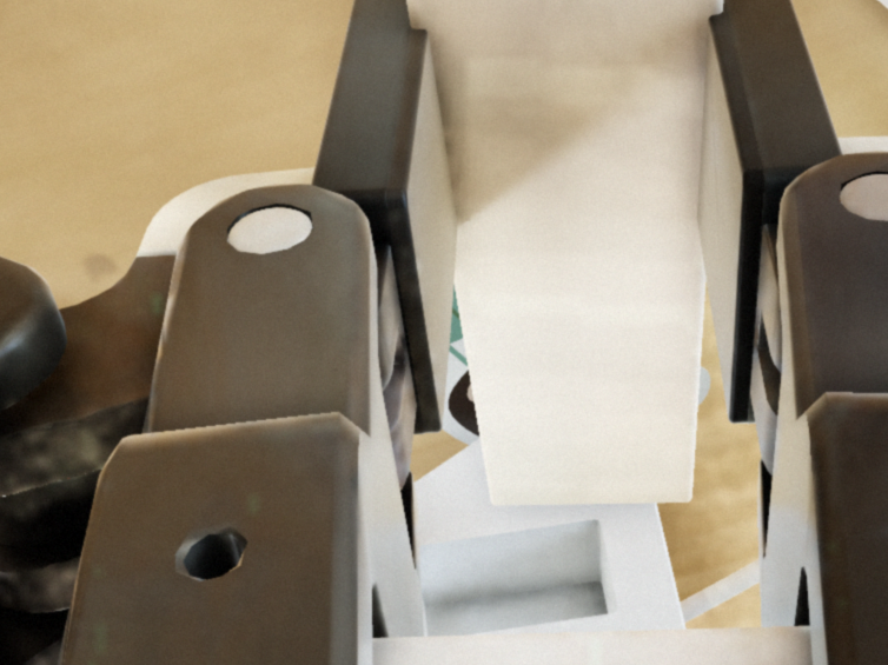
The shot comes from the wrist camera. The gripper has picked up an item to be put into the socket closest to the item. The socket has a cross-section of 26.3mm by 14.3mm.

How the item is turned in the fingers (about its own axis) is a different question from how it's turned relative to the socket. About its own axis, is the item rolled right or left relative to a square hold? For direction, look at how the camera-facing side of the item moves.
left

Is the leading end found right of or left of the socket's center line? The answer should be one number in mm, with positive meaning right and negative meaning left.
12

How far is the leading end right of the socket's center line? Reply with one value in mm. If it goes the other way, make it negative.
12

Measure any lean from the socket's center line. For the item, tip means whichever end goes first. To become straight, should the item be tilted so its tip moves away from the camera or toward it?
It should be tilted so its tip moves away from the camera.

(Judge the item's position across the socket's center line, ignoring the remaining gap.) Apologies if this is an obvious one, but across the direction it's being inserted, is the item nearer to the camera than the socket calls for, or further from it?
further

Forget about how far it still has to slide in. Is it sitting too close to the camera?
No

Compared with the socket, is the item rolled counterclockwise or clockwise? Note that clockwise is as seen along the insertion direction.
clockwise

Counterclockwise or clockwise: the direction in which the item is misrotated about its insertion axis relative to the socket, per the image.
clockwise

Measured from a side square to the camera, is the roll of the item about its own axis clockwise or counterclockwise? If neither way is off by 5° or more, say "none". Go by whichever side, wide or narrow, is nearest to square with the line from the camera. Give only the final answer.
none

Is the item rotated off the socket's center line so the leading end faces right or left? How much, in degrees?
0°

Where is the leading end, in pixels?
(590, 464)

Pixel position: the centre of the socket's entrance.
(510, 579)

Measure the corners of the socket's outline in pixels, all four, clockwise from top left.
(408, 547), (599, 518), (618, 612), (417, 642)

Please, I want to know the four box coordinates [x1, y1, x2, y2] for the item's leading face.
[490, 421, 692, 507]

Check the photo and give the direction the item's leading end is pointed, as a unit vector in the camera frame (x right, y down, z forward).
[0.10, 0.58, 0.81]

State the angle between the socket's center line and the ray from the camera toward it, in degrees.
29

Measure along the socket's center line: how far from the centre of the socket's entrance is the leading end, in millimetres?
15 mm

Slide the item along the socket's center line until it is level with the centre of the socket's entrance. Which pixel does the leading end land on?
(592, 525)
